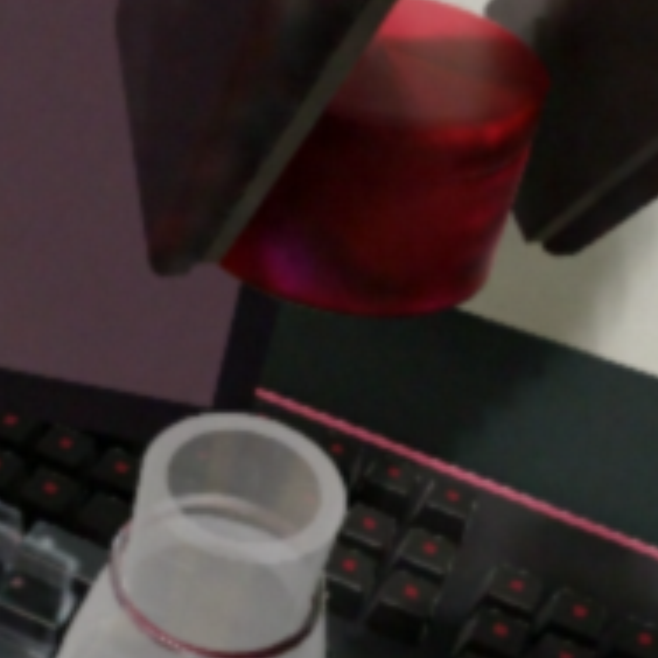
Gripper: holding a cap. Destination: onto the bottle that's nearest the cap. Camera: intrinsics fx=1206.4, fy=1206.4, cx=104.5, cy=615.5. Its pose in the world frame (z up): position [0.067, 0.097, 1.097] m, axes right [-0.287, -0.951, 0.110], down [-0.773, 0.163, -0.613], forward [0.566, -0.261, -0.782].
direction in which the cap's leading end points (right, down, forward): [-0.07, 0.67, 0.74]
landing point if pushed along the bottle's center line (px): (266, 478)
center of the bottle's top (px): (244, 484)
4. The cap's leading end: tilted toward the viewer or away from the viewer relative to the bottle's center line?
toward
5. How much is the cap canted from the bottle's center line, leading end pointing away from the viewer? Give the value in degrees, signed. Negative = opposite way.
-3.4
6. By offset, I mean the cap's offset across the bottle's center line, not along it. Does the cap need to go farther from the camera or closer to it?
Closer to the camera, by 2.0 mm.
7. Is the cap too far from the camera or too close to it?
Too far from the camera, by 2.0 mm.
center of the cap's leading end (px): (342, 231)
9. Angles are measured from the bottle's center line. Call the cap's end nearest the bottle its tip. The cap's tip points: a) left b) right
b
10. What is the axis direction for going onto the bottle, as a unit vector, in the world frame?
[0.00, 0.00, -1.00]
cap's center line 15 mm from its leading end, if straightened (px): (386, 86)
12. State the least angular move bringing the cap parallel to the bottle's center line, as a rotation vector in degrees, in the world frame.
[1, -5, 0]
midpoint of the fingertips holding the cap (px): (354, 133)
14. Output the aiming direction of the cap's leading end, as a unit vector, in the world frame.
[-0.08, -0.02, -1.00]
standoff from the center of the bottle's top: 34.8 mm
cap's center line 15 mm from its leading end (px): (377, 79)
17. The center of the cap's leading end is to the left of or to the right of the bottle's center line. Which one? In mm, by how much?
right, 2.4 mm
